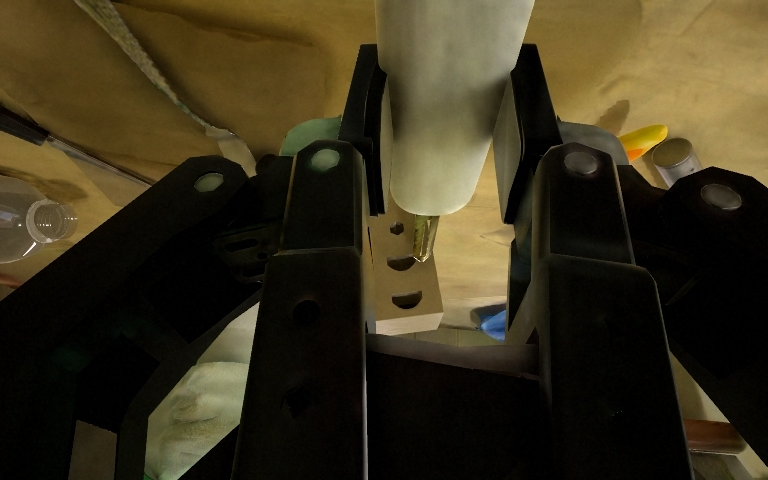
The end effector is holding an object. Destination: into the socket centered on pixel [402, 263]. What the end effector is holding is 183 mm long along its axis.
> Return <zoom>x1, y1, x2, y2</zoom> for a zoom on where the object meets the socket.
<zoom>360, 200, 480, 320</zoom>
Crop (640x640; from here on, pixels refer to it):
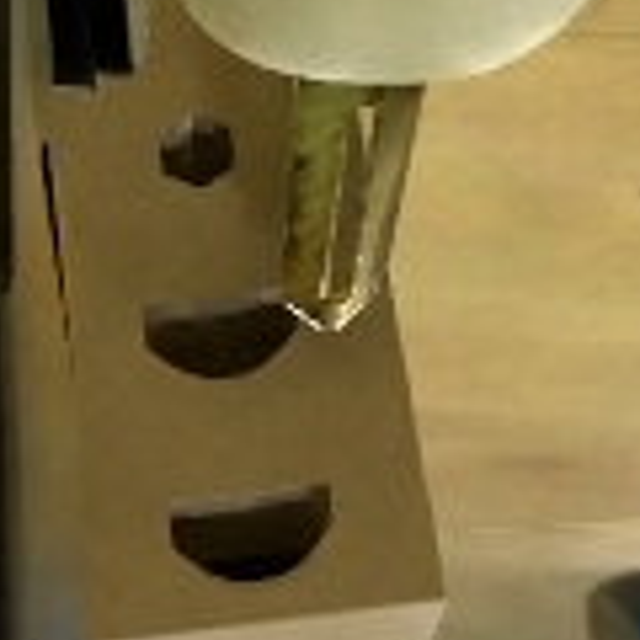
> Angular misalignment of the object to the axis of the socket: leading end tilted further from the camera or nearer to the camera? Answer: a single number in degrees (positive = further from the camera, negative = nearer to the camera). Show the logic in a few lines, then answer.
Leading end at (331, 326)
50 mm back along its center line: (360, 99)
If it were straight, that would be at (361, 100)
The difference has a component of 0.8 px further from the camera
At about 11.85 px/mm, that's 0.8 / 11.85 = 0.1 mm
Its rear end leans asin(0.1 / 50) = 0° that way
=> 0
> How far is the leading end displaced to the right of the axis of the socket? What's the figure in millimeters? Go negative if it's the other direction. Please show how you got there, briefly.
Leading end at (331, 326), socket at (224, 336)
Gap along the axis ≈ 1.4 mm
Pushed straight in, it lands at (330, 331)
Its miss has a component of 105.8 px to the right
Scale that way ≈ 10.28 px/mm
Offset = 105.8 / 10.28 = 10.3 mm
=> 10.3
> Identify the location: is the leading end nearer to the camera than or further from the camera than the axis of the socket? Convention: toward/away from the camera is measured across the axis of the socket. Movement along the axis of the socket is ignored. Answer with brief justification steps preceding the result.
Leading end at (331, 326), socket at (224, 336)
Gap along the axis ≈ 1.4 mm
Pushed straight in, it lands at (330, 331)
Its miss has a component of 12.1 px further from the camera
Scale that way ≈ 9.65 px/mm
Offset = 12.1 / 9.65 = 1.3 mm
=> Further
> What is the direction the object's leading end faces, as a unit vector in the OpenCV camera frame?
[0.04, 0.39, 0.92]
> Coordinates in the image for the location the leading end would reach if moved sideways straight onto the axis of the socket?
(224, 331)
